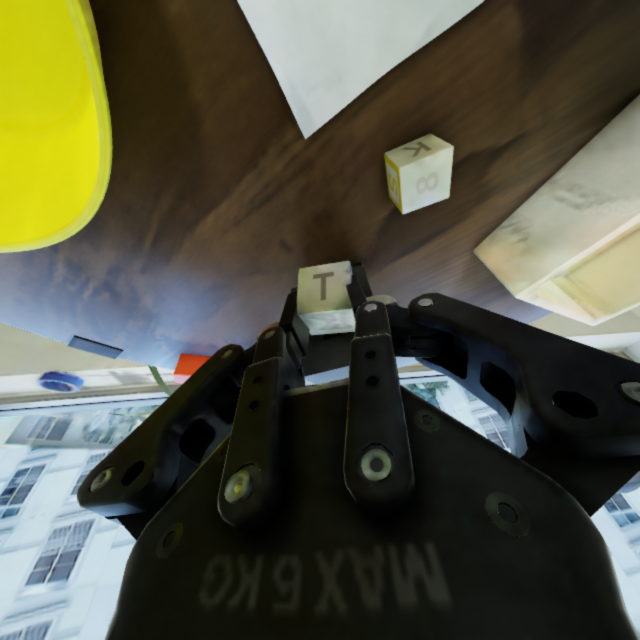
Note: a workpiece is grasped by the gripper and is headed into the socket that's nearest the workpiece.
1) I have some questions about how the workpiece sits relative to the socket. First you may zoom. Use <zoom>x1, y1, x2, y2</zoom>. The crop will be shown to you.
<zoom>270, 260, 400, 390</zoom>
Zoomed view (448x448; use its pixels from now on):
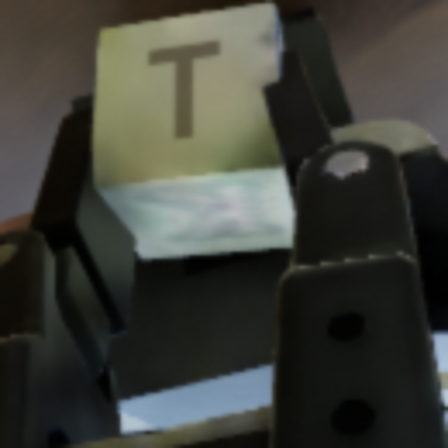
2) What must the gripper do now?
Tilt the workpiece's rear end 5° to the left, pivoting on its leading end. Twist it 10° anticlockwise, as seen from its rear end. Shift the workpiece 0.003 m toward the top of the picture. Then guide it straight in.
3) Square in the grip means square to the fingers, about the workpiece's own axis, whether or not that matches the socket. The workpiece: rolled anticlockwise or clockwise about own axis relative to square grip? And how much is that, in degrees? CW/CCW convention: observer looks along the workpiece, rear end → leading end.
Clockwise, 9°
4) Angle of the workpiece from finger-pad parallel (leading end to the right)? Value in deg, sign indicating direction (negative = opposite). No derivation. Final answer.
-1
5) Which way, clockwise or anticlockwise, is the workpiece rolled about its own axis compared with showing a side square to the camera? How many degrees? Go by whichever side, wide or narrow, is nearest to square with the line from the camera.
Clockwise, 19°
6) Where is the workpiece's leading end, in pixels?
(219, 180)
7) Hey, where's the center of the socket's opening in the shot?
(232, 176)
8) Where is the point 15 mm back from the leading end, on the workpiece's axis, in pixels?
(202, 140)
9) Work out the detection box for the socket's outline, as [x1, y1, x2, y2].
[137, 76, 342, 282]
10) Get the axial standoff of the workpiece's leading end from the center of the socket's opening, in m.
0.006 m
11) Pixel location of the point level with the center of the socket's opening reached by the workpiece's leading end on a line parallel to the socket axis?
(227, 193)
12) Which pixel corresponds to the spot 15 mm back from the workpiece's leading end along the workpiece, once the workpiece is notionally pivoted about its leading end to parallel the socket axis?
(195, 143)
